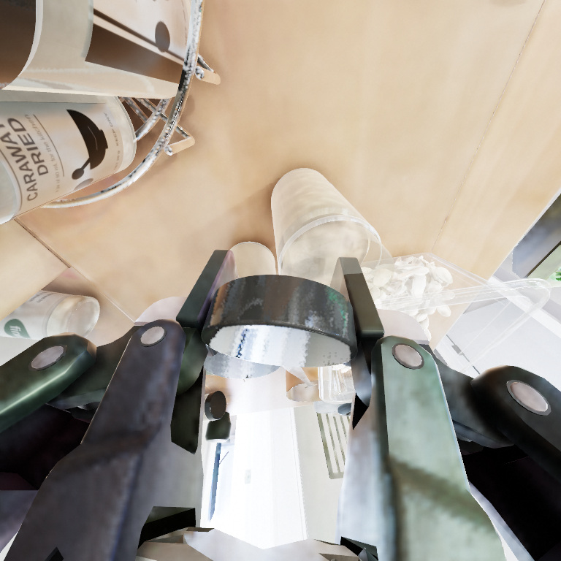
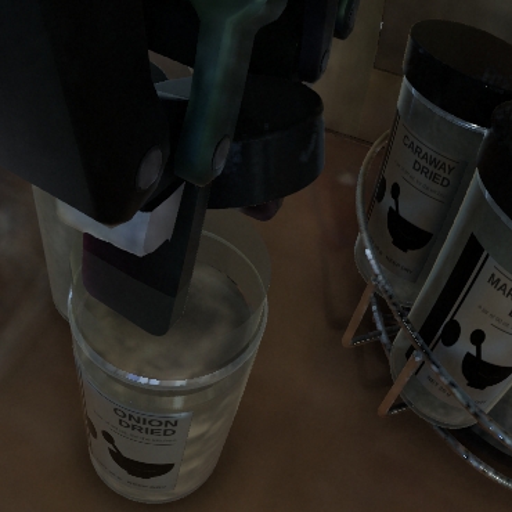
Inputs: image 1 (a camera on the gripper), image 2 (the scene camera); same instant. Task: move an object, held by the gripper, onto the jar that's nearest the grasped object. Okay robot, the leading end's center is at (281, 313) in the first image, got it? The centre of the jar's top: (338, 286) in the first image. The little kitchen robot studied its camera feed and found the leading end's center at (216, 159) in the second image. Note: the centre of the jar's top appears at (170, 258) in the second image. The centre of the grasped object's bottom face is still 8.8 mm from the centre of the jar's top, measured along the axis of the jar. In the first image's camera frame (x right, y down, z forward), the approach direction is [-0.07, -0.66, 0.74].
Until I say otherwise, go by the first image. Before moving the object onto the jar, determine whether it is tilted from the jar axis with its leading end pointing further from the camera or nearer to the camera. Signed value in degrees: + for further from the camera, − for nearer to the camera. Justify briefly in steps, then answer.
Leading end at (281, 313)
10 mm back along its center line: (278, 343)
If it were straight, that would be at (284, 340)
The difference has a component of 3.7 px further from the camera
At about 1.89 px/mm, that's 3.7 / 1.89 = 2.0 mm
Its back end leans asin(2.0 / 10) = 12° that way, so its leading end points nearer to the camera
Final answer: -12

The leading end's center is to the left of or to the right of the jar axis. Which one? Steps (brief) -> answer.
Leading end at (281, 313), jar at (338, 286)
Gap along the axis ≈ 8.8 mm
Pushed straight on, it lands at (279, 294)
Its miss has a component of 58.8 px to the left
Scale that way ≈ 2.77 px/mm
Offset = 58.8 / 2.77 = 21.2 mm
Final answer: left
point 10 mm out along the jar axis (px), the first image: (347, 308)
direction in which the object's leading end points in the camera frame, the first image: [0.10, -0.83, 0.56]
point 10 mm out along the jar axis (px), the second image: (172, 220)
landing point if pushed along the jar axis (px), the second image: (213, 192)

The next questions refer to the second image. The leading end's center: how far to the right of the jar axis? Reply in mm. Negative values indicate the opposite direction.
+7.6

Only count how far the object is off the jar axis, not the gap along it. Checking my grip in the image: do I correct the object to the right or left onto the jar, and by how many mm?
Left, 7.6 mm
